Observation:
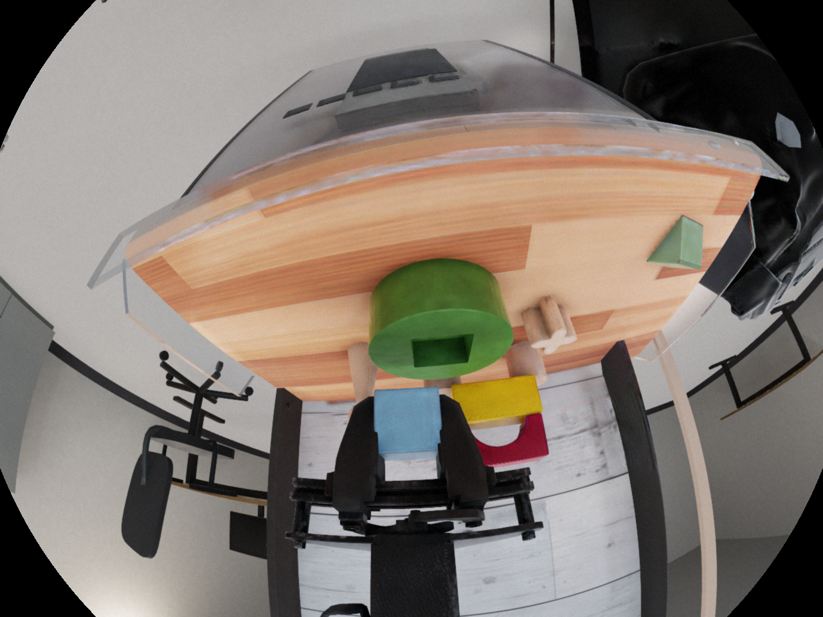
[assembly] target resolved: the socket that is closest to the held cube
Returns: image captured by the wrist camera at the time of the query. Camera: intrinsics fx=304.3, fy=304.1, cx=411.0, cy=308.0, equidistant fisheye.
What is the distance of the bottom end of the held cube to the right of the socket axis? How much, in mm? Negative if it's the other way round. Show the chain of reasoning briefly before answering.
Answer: Leading end at (407, 398), socket at (441, 352)
Gap along the axis ≈ 25.2 mm
Pushed straight in, it lands at (405, 352)
Its miss has a component of 36.7 px to the left
Scale that way ≈ 1.9 px/mm
Offset = 36.7 / 1.9 = 19.3 mm
So: -19.3
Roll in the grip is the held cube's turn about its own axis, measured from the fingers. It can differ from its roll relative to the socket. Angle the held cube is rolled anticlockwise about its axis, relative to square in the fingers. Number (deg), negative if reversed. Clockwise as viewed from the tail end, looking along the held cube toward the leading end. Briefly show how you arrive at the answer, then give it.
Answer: Across its leading end, its midline runs from (378, 399) to (437, 396)
Square in the fingers, that would run from (378, 399) to (437, 396)
So it's rolled about 0°
So: 0
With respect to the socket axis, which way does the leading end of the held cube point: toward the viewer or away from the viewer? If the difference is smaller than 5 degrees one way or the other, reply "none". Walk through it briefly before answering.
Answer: If it were straight, the held cube would be seen about 71° from end-on
It's seen about 71° from end-on
Its tail end leans 71 - 71 = 0°
So: none
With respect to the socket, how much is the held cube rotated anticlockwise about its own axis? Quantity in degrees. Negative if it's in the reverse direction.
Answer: -2
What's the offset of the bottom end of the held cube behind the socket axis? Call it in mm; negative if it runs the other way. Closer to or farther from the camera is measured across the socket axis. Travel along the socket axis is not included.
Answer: -3.1
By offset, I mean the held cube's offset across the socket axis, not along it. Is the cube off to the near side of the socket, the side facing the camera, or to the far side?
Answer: near
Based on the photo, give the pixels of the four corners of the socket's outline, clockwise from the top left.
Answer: (410, 339), (474, 333), (467, 362), (414, 367)
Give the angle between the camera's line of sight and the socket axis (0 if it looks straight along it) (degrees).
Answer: 63 degrees
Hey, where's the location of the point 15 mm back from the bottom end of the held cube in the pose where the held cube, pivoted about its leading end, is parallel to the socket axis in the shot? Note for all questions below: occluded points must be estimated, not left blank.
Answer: (409, 428)
